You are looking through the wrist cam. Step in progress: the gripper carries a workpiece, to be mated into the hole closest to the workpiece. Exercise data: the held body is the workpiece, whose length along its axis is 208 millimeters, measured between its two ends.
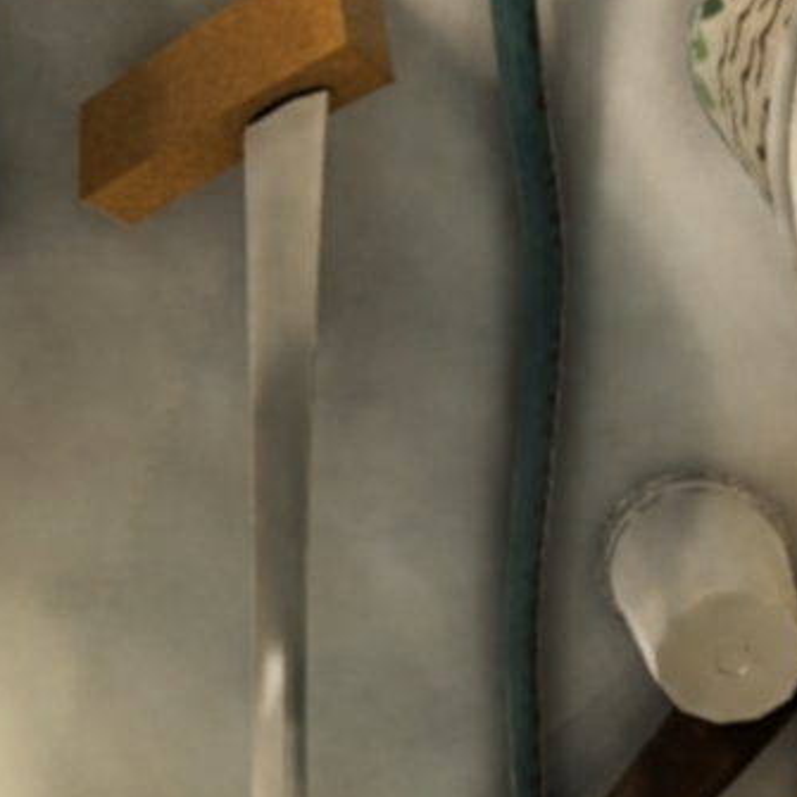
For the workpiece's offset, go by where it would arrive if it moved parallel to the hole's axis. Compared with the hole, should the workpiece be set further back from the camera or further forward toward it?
Further back
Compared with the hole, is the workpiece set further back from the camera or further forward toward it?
Further forward
